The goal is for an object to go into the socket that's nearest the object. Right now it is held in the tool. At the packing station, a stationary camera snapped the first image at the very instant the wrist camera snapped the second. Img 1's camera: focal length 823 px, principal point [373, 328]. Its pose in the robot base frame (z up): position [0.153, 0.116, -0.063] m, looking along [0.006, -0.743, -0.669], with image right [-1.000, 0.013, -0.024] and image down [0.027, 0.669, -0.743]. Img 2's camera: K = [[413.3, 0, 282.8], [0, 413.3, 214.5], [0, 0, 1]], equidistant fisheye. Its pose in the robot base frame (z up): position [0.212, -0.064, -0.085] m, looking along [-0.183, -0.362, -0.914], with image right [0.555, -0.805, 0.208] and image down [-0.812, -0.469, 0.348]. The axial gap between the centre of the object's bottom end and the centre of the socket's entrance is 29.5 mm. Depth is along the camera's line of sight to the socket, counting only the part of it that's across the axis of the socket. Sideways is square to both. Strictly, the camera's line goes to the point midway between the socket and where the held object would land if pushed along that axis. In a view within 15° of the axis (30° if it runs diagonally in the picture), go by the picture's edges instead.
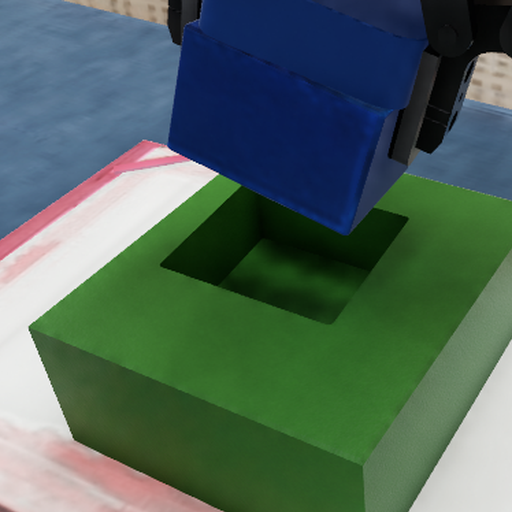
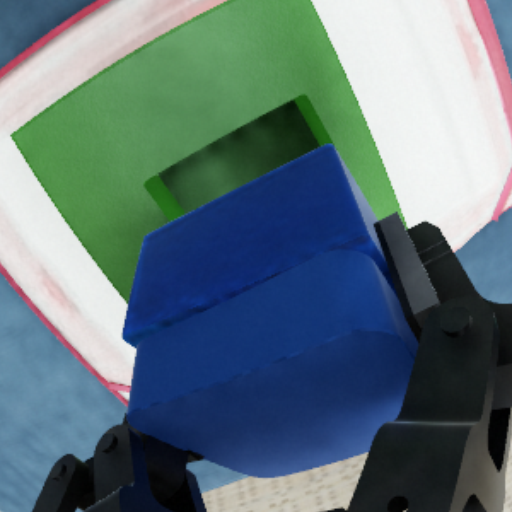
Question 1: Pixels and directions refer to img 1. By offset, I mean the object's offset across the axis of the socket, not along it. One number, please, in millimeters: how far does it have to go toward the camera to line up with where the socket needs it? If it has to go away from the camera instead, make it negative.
+2.2 mm

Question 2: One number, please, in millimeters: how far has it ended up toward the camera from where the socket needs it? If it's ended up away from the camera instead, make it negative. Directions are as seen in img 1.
-2.2 mm

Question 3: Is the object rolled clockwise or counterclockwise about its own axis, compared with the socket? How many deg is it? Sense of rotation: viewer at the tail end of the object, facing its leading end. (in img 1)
3.5° counterclockwise

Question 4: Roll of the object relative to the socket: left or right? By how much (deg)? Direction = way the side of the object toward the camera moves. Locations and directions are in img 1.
3.5° right

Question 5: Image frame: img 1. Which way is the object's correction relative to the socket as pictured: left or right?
Left

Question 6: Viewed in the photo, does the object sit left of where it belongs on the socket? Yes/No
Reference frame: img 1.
No

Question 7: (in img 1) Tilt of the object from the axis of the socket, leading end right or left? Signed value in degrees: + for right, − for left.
-17.8

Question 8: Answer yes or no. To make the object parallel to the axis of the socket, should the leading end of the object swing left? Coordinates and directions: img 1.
No

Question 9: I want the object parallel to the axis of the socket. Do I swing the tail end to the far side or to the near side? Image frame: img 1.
Near side

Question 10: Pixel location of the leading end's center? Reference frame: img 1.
[294, 160]

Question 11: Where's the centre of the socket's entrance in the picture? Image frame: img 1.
[287, 241]

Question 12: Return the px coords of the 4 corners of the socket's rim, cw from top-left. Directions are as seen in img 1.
[149, 262], [255, 173], [419, 220], [329, 325]

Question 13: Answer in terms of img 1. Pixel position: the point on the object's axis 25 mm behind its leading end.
[312, 87]

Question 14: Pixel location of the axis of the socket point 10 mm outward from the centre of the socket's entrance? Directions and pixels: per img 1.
[285, 216]

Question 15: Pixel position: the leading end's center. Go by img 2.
[282, 253]

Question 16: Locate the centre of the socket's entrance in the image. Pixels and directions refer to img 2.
[267, 205]

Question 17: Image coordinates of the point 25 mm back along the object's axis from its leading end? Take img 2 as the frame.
[290, 315]

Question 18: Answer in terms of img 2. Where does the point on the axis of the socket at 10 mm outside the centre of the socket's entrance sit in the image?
[272, 215]

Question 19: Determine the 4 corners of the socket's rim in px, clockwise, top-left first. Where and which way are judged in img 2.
[142, 182], [314, 88], [375, 226], [227, 307]

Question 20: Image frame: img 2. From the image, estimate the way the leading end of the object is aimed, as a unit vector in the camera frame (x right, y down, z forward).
[-0.09, -0.61, 0.79]

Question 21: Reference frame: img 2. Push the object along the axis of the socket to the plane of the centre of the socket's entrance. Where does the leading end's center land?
[266, 219]

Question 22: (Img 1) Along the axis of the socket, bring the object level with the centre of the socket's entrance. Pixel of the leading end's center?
[302, 235]
